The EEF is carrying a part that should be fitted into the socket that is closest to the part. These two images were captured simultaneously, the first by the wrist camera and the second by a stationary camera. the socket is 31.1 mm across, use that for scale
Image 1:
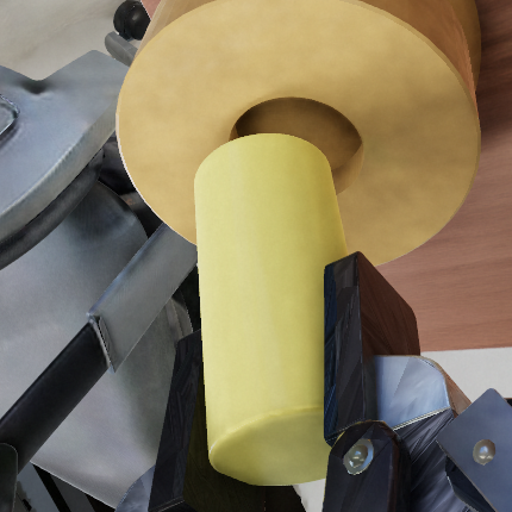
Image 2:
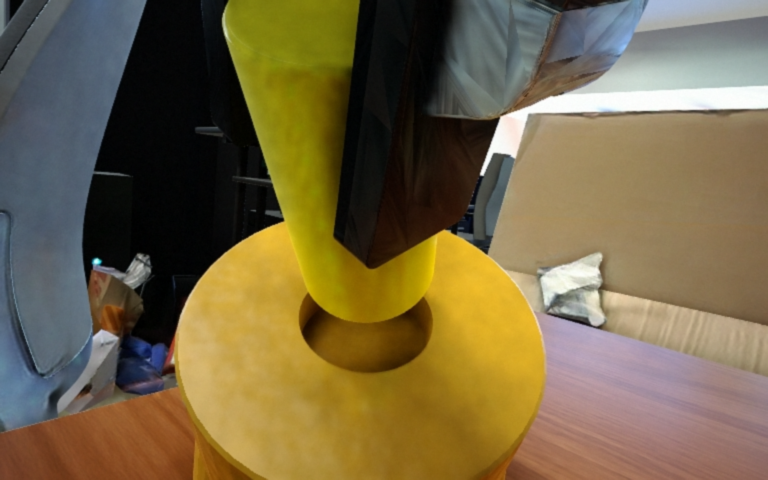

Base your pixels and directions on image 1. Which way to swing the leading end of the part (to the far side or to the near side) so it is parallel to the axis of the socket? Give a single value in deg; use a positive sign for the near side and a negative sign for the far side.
-7
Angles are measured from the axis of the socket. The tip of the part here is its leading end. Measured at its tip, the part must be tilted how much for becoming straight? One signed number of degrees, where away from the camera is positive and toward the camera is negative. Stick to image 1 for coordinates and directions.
+7°
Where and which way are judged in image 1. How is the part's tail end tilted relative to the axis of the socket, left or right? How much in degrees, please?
13 degrees right
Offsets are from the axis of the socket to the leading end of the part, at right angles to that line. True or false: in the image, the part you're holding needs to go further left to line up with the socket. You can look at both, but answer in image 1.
False
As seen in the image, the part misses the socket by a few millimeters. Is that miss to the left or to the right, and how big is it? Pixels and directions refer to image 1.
To the left, 6.3 mm
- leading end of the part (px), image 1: [262, 179]
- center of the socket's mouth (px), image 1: [295, 152]
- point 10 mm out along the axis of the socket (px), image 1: [291, 181]
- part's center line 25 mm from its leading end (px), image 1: [275, 275]
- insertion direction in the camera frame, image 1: [0.08, -0.59, 0.80]
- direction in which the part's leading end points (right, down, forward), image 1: [-0.14, -0.70, 0.70]
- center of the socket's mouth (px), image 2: [366, 315]
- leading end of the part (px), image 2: [368, 264]
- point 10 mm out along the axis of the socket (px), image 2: [370, 285]
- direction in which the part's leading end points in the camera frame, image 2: [0.02, 0.60, 0.80]
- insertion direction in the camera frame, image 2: [-0.10, 0.77, 0.64]
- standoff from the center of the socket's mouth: 1.01 cm
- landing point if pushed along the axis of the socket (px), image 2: [365, 295]
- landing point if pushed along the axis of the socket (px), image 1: [268, 149]
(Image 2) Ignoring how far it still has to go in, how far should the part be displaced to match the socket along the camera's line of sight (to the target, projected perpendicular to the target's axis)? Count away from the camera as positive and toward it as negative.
-6.3 mm
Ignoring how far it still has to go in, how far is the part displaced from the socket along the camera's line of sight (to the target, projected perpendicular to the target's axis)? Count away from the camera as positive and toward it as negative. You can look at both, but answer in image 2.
+6.3 mm
